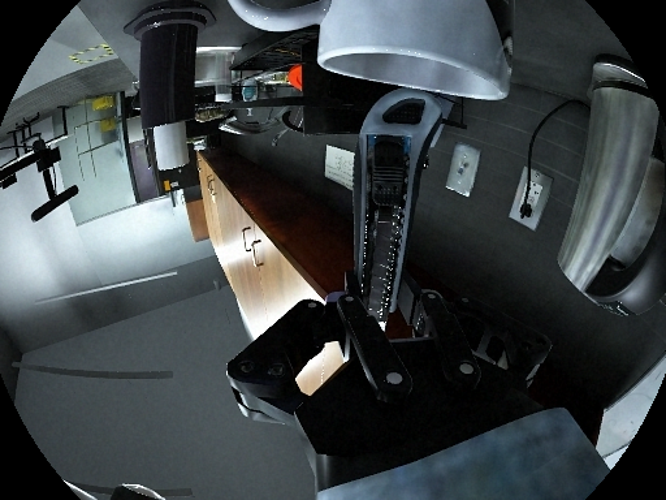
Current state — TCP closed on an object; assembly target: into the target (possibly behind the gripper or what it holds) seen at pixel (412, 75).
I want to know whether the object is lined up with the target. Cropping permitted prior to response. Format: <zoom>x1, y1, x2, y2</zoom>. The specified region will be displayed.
<zoom>310, 0, 630, 320</zoom>
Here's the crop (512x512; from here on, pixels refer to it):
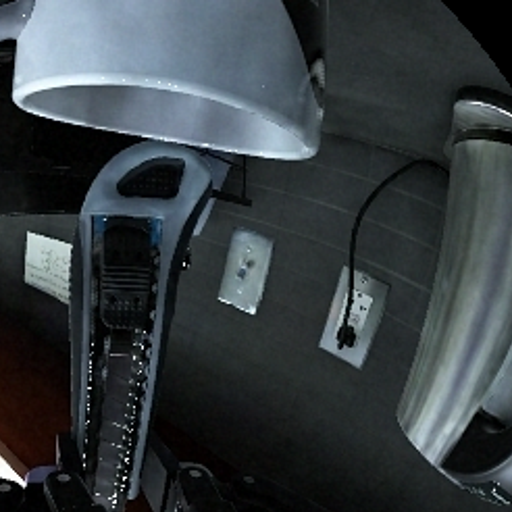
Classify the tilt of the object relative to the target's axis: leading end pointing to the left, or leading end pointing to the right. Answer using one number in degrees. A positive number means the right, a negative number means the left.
-5
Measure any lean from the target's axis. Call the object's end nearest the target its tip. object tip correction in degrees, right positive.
5
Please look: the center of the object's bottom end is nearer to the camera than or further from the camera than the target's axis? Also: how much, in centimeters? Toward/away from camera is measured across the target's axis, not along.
Can't tell exactly from this view: probably between 0.80 cm further and 2.40 cm further. A closer look or another angle would help.
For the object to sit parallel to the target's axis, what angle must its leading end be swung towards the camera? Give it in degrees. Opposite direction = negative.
1
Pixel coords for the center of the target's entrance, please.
[165, 121]
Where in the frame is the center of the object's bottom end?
[161, 141]
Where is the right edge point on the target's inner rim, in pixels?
[297, 154]
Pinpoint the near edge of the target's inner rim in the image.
[168, 90]
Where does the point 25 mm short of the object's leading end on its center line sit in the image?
[159, 216]
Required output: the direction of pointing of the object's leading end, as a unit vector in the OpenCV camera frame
[-0.01, -0.86, -0.51]
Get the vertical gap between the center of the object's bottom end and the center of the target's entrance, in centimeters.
0.52 cm
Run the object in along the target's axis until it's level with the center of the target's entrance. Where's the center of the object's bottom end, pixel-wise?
[163, 126]
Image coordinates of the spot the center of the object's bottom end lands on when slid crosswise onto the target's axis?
[163, 137]
